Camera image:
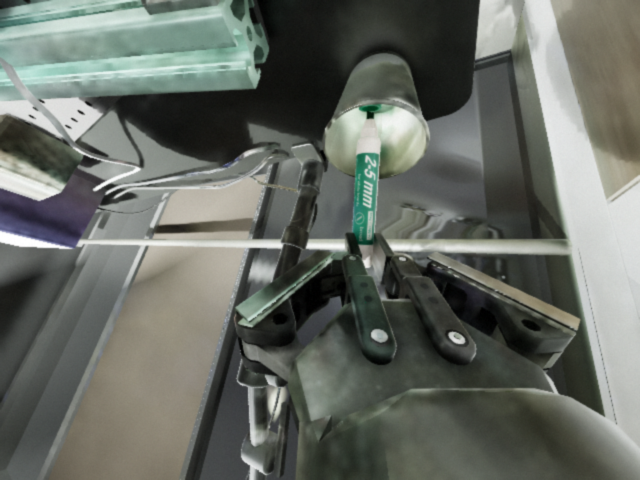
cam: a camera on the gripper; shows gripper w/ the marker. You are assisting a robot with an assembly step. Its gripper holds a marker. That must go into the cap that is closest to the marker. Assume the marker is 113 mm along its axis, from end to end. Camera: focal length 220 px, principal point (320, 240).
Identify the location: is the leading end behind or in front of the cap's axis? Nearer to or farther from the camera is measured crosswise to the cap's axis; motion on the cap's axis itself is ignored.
In front
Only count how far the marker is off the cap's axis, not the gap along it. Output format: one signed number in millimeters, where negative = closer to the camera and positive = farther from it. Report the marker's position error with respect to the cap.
-4
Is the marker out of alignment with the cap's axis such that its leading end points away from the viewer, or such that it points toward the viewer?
Away
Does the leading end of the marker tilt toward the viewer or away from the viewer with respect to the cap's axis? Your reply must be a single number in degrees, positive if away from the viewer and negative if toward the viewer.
+7
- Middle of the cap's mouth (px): (370, 108)
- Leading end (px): (369, 111)
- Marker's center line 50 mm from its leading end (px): (365, 182)
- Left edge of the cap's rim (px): (361, 109)
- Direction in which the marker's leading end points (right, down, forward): [0.04, -0.99, -0.12]
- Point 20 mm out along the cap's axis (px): (368, 138)
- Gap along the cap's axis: 3 mm
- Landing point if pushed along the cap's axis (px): (370, 106)
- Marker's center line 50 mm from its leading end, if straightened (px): (365, 183)
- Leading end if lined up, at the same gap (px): (369, 112)
